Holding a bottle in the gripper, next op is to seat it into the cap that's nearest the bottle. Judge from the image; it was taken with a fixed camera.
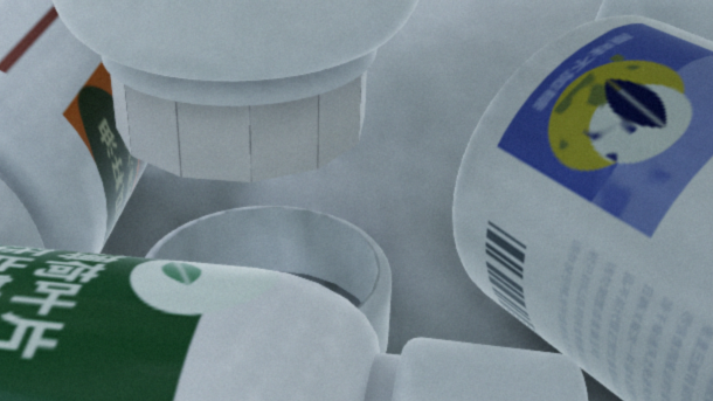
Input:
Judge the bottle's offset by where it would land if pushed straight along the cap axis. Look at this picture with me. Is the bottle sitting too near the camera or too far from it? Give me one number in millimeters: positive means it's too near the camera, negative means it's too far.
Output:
+3.2 mm
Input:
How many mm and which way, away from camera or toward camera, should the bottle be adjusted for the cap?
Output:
3.2 mm away from the camera.
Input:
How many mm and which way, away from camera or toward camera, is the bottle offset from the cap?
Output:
3.2 mm toward the camera.
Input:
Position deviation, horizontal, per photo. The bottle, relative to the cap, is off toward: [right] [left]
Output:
Left
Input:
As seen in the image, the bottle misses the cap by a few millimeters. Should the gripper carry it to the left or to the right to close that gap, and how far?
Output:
To the right, 2.0 mm
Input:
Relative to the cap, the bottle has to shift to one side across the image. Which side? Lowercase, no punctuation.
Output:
right
